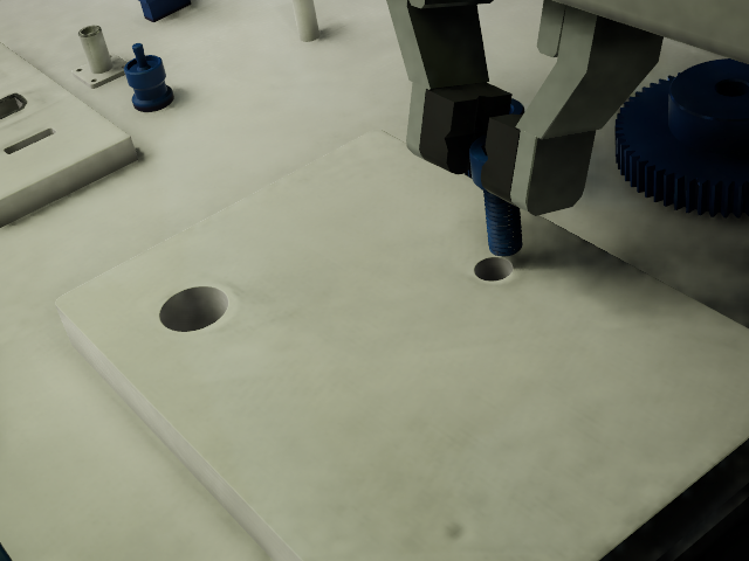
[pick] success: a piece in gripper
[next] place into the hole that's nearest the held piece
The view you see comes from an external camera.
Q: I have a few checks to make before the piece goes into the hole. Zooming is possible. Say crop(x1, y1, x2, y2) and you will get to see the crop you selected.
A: crop(440, 140, 580, 280)
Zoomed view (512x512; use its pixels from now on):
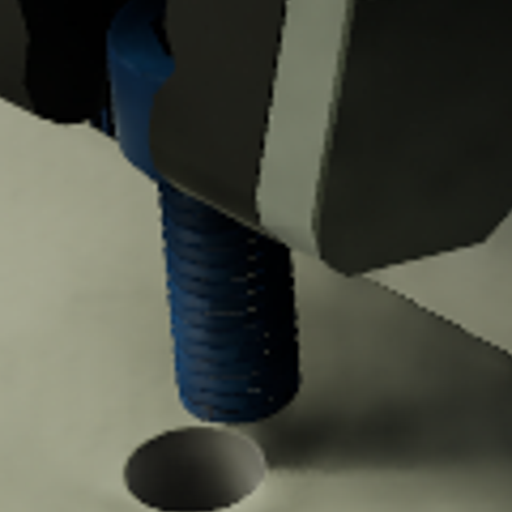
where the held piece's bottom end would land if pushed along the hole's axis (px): [244, 438]
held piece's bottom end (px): [239, 387]
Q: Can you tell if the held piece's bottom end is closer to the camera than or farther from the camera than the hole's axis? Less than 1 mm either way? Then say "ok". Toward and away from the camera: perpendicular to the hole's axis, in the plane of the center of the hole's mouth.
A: farther
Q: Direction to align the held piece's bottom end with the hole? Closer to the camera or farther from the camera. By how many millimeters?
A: closer, 2.6 mm
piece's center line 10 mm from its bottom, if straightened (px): [227, 262]
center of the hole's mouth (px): [194, 468]
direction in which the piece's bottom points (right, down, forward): [0.14, 0.77, 0.62]
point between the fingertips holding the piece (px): [179, 163]
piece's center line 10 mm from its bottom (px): [228, 263]
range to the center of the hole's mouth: 27.3 cm
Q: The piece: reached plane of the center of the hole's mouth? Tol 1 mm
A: no
